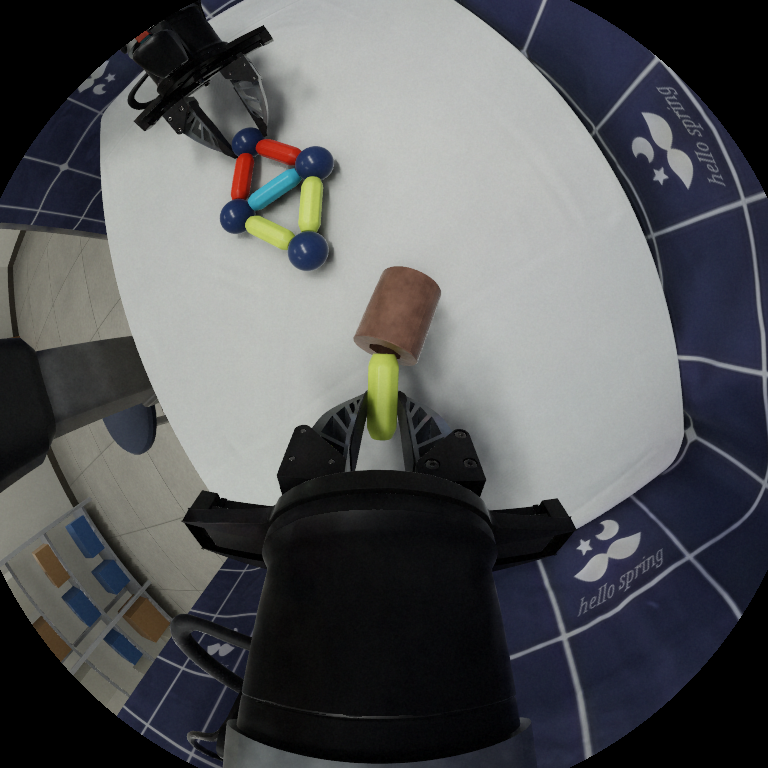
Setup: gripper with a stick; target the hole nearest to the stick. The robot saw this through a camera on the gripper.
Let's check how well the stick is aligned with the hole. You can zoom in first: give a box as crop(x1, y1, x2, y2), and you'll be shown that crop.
crop(300, 300, 470, 470)
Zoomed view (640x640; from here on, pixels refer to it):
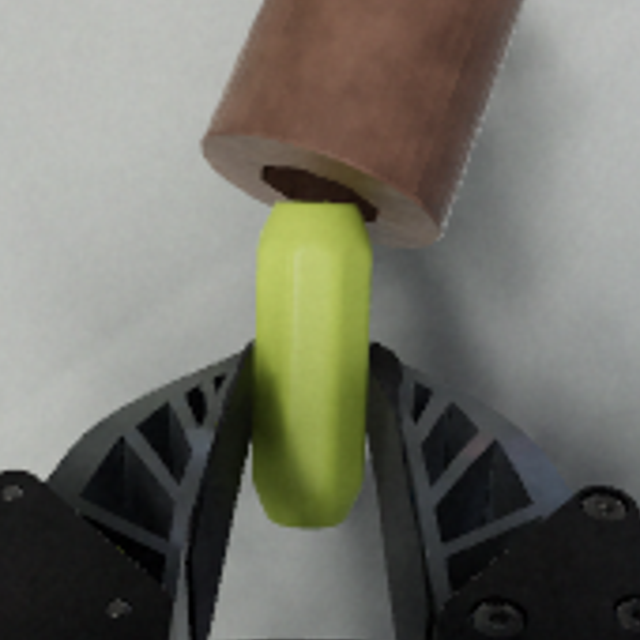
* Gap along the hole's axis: 2.7 mm

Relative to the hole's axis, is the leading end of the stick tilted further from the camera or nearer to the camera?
Nearer
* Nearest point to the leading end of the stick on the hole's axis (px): (313, 209)
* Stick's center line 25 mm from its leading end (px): (311, 357)
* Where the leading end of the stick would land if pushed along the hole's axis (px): (322, 187)
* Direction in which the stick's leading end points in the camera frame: [0.03, -0.99, -0.11]
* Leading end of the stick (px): (316, 202)
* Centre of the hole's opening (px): (319, 194)

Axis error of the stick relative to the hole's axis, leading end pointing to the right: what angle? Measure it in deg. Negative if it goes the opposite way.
-20

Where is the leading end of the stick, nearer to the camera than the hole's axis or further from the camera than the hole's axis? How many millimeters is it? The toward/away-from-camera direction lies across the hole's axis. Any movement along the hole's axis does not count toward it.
Can't tell exactly from this view: probably between 13.0 mm nearer and 3.0 mm nearer. A closer look or another angle would help.
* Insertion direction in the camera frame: [0.35, -0.92, 0.17]
